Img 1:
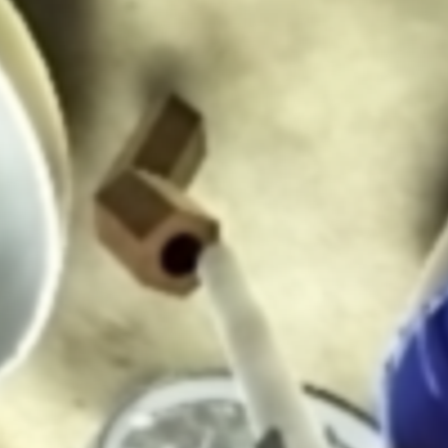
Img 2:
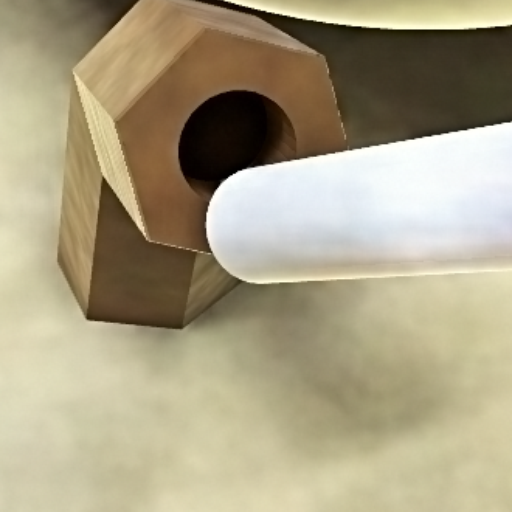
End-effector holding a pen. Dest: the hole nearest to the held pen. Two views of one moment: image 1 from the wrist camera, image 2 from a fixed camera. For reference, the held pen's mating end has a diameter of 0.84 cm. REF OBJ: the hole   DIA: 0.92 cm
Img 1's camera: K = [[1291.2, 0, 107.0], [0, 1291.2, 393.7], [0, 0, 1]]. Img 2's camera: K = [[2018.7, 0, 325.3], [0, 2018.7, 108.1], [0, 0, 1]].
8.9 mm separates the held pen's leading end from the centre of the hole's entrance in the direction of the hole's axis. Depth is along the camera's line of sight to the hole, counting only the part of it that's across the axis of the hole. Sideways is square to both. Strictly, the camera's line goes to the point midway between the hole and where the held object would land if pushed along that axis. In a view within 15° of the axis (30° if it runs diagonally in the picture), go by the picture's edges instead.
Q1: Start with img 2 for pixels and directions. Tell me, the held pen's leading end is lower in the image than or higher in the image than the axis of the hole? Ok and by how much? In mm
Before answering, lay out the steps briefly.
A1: Leading end at (256, 225), hole at (237, 149)
Gap along the axis ≈ 8.9 mm
Pushed straight in, it lands at (232, 200)
Its miss has a component of 50.2 px down in the image
Scale that way ≈ 12.76 px/mm
Offset = 50.2 / 12.76 = 3.9 mm
Answer: Lower, 3.9 mm
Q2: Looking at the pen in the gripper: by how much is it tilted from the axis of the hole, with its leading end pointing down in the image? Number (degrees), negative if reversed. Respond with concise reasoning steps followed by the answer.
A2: Leading end at (256, 225)
30 mm back along its center line: (466, 201)
If it were straight, that would be at (361, 338)
The difference has a component of 123.1 px up in the image
At about 16.47 px/mm, that's 123.1 / 16.47 = 7.5 mm
Its rear end leans asin(7.5 / 30) = 14° that way, so its leading end points down in the image
Answer: +14
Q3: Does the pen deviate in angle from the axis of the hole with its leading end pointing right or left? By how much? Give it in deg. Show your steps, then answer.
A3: Leading end at (256, 225)
30 mm back along its center line: (466, 201)
If it were straight, that would be at (361, 338)
The difference has a component of 111.7 px right
At about 16.31 px/mm, that's 111.7 / 16.31 = 6.8 mm
Its rear end leans asin(6.8 / 30) = 13° that way, so its leading end points left
Answer: Left, 13°
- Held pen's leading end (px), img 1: (218, 264)
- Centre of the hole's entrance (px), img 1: (181, 255)
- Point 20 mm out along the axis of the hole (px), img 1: (224, 294)
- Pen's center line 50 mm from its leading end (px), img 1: (254, 352)
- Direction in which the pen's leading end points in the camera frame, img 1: [-0.03, -0.37, 0.93]
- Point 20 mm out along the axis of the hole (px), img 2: (296, 204)
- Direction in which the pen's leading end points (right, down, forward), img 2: [-0.45, 0.10, 0.89]
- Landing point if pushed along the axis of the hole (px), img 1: (199, 247)
